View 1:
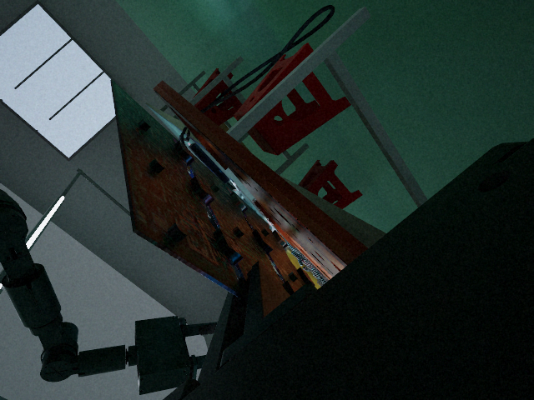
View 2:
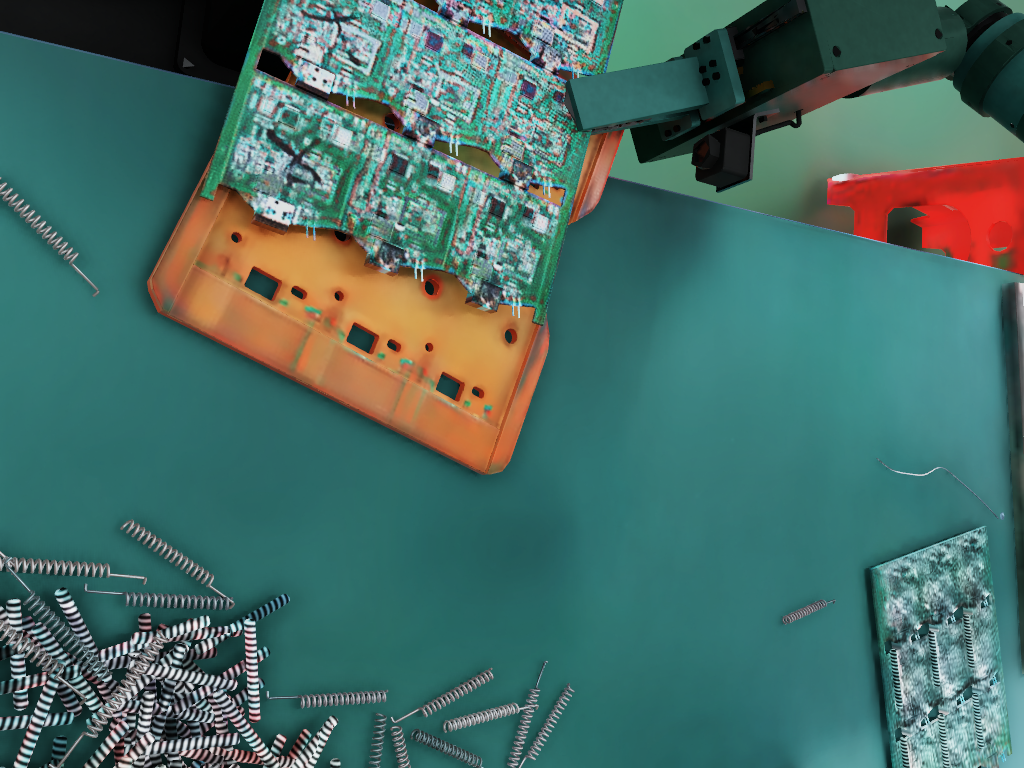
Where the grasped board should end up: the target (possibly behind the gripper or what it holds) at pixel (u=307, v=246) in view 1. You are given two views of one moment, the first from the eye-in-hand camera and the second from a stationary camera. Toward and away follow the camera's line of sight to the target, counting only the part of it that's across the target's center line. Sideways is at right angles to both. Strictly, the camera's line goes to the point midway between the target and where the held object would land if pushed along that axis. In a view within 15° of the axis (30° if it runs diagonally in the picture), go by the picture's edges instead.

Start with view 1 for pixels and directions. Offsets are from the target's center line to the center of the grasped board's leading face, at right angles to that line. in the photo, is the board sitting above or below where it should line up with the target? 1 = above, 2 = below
1

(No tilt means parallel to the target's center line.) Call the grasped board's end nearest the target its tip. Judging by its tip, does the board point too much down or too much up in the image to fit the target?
down

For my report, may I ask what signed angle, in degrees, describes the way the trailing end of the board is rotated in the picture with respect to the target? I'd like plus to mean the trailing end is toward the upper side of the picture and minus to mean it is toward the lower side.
+3°

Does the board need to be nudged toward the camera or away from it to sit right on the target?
Away from it

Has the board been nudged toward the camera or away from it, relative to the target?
Toward it

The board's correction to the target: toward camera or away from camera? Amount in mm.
Away from camera, 11.4 mm.

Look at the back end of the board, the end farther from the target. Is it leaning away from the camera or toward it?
Away

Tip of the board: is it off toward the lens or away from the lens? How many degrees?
Toward the lens, 8°

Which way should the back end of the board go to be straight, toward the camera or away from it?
Toward the camera, by 8°.
